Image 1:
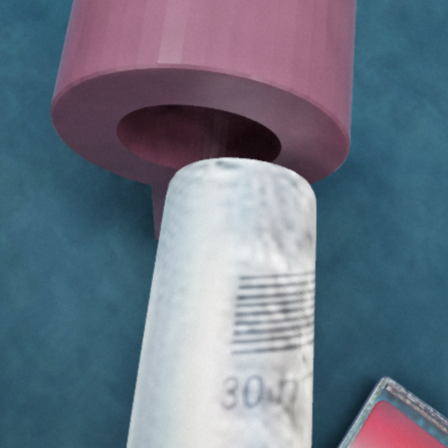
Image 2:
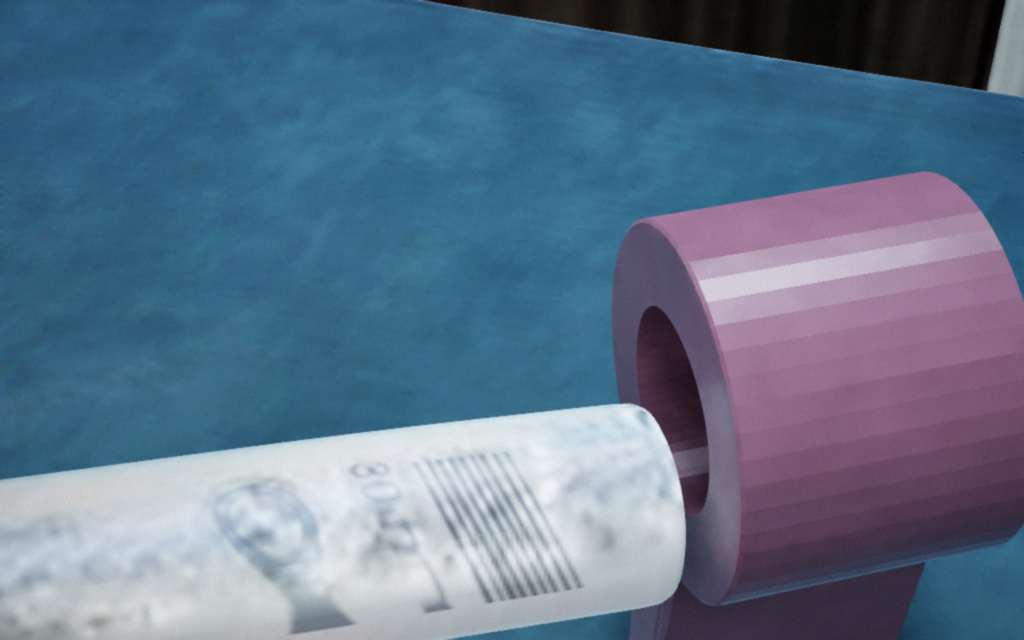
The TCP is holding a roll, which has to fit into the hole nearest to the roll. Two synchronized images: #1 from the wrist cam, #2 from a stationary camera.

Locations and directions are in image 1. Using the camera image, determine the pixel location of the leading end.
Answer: (241,189)
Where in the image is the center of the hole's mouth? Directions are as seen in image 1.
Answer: (198,142)
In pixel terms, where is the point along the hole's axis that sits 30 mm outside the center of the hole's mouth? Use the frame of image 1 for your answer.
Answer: (182,267)
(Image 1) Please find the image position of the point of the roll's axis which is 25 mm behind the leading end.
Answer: (232,289)
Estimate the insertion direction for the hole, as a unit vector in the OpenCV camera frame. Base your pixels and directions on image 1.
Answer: [0.11, -0.91, 0.39]
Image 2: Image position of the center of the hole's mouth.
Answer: (671,412)
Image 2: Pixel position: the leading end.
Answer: (652,502)
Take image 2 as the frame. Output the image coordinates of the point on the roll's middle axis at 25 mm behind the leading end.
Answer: (515,521)
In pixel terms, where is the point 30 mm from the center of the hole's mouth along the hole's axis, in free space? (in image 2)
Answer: (506,443)
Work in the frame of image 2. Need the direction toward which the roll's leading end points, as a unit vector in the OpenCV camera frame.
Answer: [0.96, -0.10, 0.28]
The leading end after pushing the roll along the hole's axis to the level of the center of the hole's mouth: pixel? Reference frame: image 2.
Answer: (689,494)
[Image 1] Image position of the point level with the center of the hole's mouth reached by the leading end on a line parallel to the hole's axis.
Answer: (244,163)
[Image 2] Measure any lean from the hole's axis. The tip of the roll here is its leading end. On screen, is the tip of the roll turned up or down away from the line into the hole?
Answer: down
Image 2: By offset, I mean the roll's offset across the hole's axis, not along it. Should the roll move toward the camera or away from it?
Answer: away
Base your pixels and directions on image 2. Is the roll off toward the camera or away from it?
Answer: toward
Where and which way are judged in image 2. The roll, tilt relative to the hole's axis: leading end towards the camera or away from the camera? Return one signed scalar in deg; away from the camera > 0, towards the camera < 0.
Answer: 4
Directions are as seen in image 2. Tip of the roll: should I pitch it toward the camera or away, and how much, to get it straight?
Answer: Toward, 4°
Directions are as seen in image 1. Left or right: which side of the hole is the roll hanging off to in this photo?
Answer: right
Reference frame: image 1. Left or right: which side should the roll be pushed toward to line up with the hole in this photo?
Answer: left
